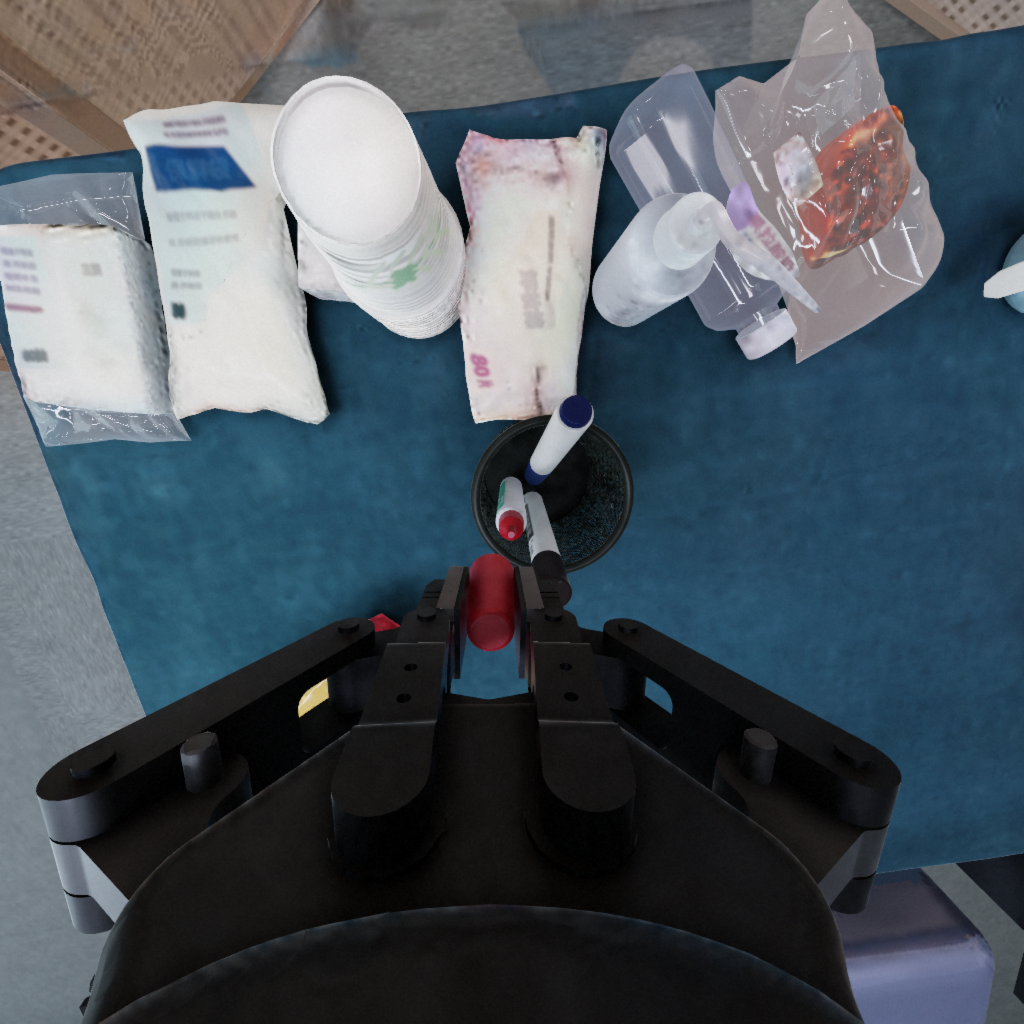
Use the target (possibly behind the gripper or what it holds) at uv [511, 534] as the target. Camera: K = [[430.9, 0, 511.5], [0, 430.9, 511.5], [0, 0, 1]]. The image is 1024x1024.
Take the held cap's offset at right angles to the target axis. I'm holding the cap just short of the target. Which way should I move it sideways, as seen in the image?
Right.
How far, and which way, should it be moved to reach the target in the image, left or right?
9 mm right
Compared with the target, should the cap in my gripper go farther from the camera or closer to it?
It should go closer to the camera.
